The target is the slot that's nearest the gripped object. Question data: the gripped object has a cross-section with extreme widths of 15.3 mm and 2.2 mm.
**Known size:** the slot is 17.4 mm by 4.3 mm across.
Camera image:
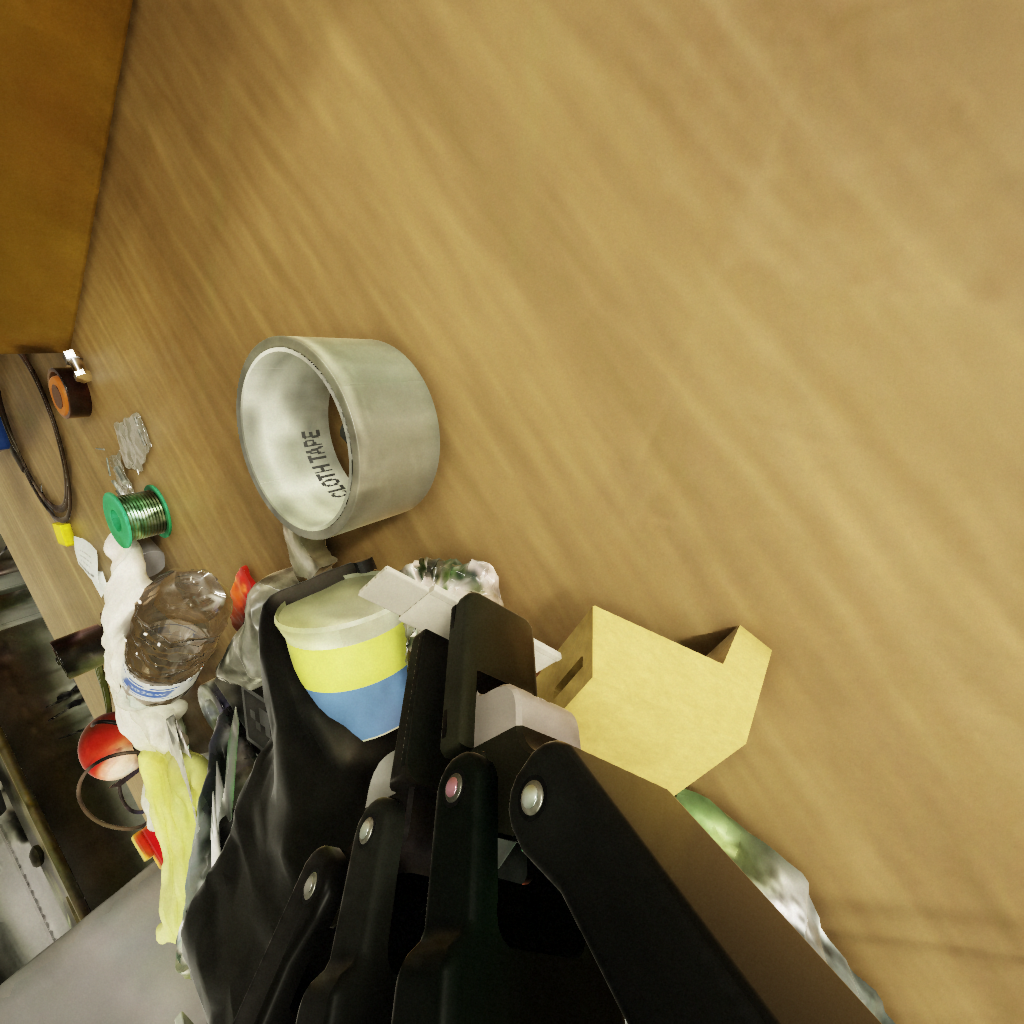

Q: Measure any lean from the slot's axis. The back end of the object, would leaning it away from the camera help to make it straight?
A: Yes
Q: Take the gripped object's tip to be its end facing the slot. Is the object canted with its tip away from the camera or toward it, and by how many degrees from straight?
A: Tip away from the camera, 23°
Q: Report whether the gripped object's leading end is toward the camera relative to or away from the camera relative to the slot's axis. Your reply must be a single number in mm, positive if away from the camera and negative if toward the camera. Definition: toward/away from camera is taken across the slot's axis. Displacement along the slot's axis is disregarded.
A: 1.6
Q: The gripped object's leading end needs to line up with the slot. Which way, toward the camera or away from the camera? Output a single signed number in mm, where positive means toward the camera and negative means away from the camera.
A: 1.6
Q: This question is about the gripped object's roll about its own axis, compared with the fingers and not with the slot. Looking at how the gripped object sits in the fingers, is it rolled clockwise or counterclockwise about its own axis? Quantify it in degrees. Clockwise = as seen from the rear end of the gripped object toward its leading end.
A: counterclockwise, 1°
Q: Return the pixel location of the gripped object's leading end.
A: [542, 667]
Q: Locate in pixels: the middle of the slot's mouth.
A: [567, 678]
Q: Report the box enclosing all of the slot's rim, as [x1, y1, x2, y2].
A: [552, 654, 583, 701]
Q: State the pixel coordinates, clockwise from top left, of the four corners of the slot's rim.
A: [583, 654], [582, 666], [552, 701], [553, 688]
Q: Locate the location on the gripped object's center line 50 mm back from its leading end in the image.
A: [393, 591]
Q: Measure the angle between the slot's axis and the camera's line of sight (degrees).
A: 70°
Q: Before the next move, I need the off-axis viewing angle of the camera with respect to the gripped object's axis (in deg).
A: 50°
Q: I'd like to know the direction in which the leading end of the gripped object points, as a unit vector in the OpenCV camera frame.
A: [0.73, 0.51, 0.46]
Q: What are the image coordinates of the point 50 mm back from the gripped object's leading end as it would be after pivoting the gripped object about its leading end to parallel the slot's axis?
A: [377, 595]
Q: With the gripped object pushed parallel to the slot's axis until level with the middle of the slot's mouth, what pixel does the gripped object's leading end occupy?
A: [565, 677]
